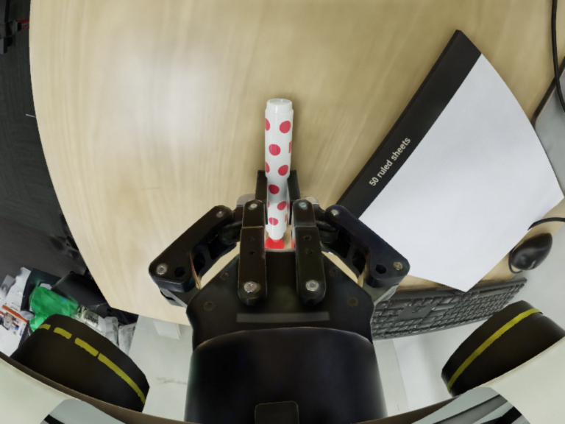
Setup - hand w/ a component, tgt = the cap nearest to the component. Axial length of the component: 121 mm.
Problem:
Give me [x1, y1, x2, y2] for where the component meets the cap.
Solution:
[230, 180, 330, 280]
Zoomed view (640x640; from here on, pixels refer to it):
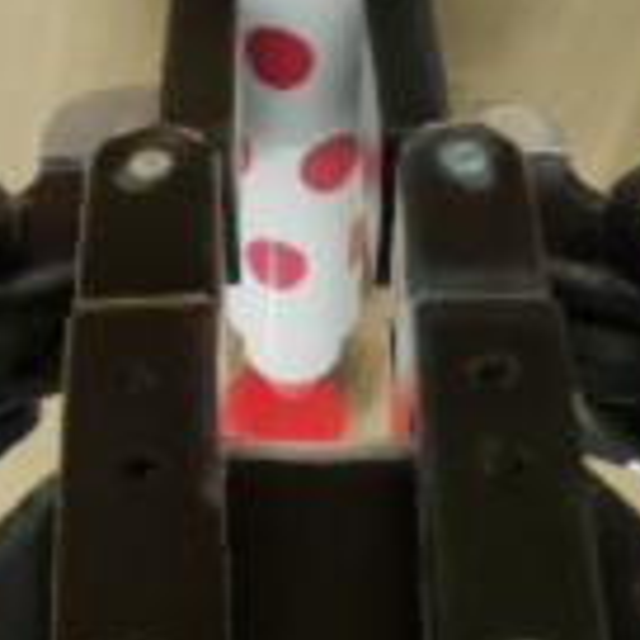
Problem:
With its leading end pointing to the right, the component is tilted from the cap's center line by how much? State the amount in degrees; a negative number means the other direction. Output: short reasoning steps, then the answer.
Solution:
Leading end at [291, 385]
50 mm back along its center line: [298, 94]
If it were straight, that would be at [363, 99]
The difference has a component of 64.4 px to the left
At about 8.61 px/mm, that's 64.4 / 8.61 = 7.5 mm
Its tail end leans asin(7.5 / 50) = 9° that way, so its leading end points to the right
Answer: 9
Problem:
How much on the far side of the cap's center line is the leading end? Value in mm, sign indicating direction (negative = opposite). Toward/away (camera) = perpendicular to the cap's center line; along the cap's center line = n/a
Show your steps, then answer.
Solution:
Leading end at [291, 385], cap at [284, 410]
Gap along the axis ≈ 3.3 mm
Pushed straight in, it lands at [287, 401]
Its miss has a component of 9.7 px further from the camera
Scale that way ≈ 5.41 px/mm
Offset = 9.7 / 5.41 = 1.8 mm
Answer: 1.8
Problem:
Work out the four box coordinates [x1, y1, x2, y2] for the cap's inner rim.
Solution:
[237, 373, 331, 448]
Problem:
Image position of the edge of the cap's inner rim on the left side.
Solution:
[237, 398]
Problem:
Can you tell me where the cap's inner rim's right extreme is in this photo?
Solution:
[332, 422]
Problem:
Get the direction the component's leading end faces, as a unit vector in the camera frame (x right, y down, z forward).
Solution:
[-0.03, 0.75, 0.67]
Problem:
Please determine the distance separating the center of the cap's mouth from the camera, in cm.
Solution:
22.3 cm
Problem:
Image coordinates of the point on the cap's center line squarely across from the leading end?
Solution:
[288, 394]
